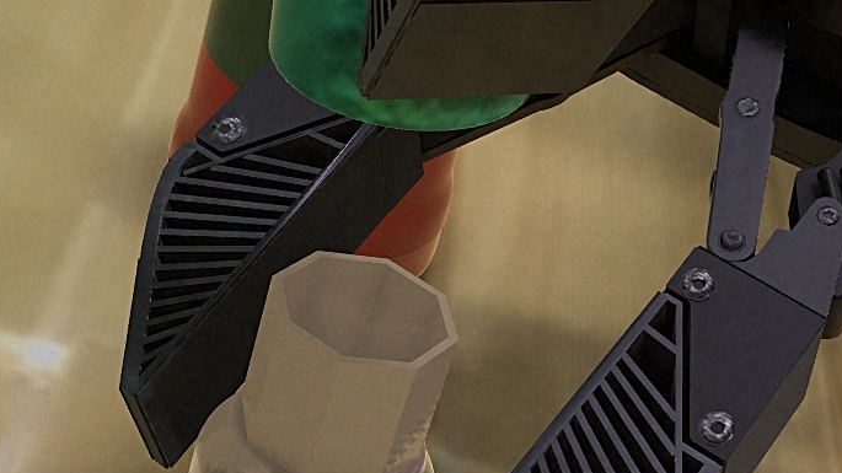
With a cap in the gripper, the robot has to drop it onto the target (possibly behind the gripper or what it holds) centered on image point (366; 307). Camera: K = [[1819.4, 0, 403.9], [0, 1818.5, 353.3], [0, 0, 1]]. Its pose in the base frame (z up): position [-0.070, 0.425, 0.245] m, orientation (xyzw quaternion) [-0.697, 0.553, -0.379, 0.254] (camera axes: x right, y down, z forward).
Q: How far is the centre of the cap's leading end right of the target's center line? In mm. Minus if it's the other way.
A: -4.6
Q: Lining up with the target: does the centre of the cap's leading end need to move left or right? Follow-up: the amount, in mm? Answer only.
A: 4.6 mm right
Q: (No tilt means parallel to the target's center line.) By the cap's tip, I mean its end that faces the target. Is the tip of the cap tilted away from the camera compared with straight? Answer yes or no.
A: yes
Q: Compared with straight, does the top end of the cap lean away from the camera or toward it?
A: toward
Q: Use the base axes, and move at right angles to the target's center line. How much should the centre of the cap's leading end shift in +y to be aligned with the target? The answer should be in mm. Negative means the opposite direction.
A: -5.0
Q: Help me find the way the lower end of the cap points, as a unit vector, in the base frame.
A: [0.05, -0.10, -0.99]
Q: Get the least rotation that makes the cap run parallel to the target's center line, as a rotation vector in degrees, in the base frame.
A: [6, 3, 0]
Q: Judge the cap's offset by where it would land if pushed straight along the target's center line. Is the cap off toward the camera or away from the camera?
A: toward the camera
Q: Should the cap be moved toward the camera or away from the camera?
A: away from the camera
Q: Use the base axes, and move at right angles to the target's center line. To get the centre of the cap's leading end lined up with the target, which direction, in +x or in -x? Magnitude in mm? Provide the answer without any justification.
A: 10.5 mm +x
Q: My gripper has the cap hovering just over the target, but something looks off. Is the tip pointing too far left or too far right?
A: Too far right.
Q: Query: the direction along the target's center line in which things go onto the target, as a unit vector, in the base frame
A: [0.00, 0.00, -1.00]
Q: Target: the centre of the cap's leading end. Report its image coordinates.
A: [402, 59]
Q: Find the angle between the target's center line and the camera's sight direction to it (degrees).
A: 55
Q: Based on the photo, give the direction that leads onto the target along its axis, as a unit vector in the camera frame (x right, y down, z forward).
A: [-0.25, 0.77, 0.58]
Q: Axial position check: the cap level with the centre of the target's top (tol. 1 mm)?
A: no
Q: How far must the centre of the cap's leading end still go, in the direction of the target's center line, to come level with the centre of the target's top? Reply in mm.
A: 44.7 mm
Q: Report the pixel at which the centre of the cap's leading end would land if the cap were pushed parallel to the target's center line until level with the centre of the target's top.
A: [322, 341]
